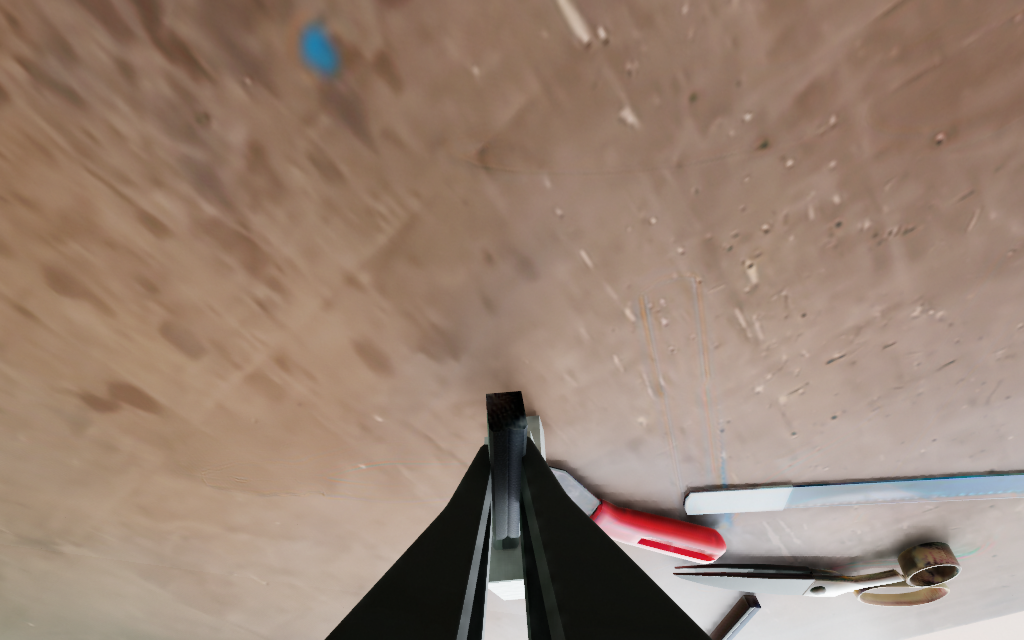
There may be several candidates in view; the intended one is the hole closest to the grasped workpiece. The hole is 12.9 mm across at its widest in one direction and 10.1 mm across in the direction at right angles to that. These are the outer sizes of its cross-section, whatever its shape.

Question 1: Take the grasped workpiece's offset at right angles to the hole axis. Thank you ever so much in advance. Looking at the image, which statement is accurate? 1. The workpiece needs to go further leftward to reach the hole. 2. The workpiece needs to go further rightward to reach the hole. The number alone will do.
1
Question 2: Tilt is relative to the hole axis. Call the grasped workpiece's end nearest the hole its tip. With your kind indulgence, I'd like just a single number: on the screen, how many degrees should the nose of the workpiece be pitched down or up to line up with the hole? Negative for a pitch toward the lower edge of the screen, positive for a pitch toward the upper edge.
+7°
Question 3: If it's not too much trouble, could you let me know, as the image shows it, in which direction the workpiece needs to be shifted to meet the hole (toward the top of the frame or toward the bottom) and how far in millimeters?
Toward the top of the frame, 2 mm
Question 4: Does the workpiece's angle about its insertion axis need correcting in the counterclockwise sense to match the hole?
No.
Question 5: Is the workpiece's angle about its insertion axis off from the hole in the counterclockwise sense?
Yes.
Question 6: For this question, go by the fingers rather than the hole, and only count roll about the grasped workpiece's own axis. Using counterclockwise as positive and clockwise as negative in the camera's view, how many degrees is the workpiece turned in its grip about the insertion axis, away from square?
+6°
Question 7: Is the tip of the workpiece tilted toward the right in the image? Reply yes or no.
no
